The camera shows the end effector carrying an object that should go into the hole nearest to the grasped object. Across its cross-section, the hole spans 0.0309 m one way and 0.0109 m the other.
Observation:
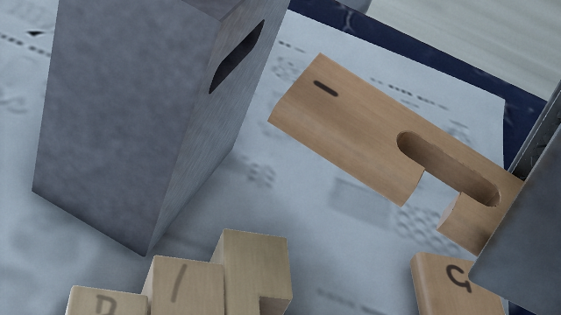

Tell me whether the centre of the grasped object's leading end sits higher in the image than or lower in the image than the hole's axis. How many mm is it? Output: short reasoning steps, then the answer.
Leading end at (294, 85), hole at (237, 55)
Gap along the axis ≈ 17.2 mm
Pushed straight in, it lands at (238, 54)
Its miss has a component of 0.8 px toward the top of the picture
Scale that way ≈ 3.77 px/mm
Offset = 0.8 / 3.77 = 0.2 mm
Final answer: higher, 0.2 mm
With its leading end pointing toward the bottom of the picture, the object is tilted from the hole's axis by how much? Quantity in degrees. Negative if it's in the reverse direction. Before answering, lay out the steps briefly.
Leading end at (294, 85)
50 mm back along its center line: (455, 189)
If it were straight, that would be at (463, 178)
The difference has a component of 12.8 px toward the bottom of the picture
At about 3.88 px/mm, that's 12.8 / 3.88 = 3.3 mm
Its rear end leans asin(3.3 / 50) = 4° that way, so its leading end points toward the top of the picture
Final answer: -4
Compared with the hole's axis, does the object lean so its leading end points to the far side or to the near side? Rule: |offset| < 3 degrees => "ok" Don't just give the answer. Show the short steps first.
If it were straight, the object would be seen about 83° from end-on
It's seen about 84° from end-on
Its rear end leans 84 - 83 = 1° to the far side, so its leading end points to the near side
Final answer: ok
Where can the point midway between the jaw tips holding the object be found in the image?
(532, 248)
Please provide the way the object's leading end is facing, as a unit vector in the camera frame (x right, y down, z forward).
[-0.84, -0.54, 0.07]
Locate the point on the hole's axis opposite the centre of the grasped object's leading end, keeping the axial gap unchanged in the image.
(293, 86)
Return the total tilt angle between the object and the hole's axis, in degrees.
4 degrees
